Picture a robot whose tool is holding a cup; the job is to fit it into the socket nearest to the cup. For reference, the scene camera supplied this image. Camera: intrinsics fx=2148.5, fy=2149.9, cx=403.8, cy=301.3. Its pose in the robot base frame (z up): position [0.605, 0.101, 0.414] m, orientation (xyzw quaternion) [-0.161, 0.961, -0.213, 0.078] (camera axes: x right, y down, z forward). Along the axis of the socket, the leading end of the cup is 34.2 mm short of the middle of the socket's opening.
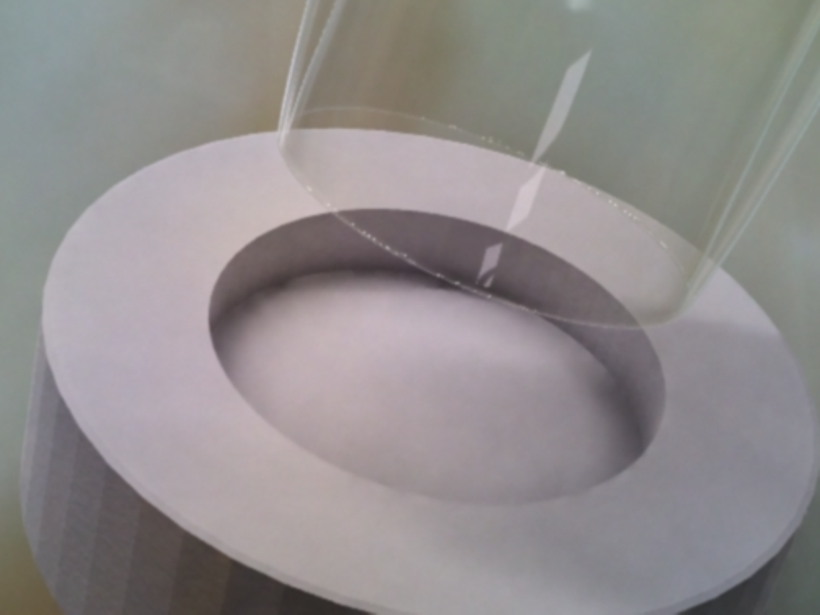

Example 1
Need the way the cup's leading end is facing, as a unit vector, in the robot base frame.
[0.19, 0.71, -0.68]

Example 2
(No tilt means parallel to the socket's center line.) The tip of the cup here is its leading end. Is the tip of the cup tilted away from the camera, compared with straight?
No

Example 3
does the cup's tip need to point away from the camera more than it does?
yes

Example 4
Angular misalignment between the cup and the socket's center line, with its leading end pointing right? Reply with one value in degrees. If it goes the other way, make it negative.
-8

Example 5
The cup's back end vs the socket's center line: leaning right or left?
Right

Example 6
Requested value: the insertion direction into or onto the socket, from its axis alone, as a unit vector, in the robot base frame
[0.10, 0.52, -0.85]

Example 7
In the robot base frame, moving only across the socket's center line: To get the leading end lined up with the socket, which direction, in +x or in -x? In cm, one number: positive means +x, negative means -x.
+0.30

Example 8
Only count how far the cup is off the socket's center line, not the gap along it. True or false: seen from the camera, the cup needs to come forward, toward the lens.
False

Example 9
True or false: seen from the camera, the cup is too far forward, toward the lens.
True

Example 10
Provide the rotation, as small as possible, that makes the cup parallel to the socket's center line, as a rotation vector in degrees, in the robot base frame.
[-14, 5, 2]

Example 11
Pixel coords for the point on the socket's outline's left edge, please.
(215, 282)

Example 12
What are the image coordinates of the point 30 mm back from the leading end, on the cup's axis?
(557, 47)

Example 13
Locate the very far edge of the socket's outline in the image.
(473, 221)

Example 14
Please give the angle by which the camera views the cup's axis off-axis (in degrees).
71 degrees

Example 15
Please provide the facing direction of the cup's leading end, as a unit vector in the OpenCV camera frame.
[-0.36, 0.85, 0.38]

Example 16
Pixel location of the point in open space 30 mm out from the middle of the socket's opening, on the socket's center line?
(477, 204)

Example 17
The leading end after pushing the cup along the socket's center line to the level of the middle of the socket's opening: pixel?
(442, 373)
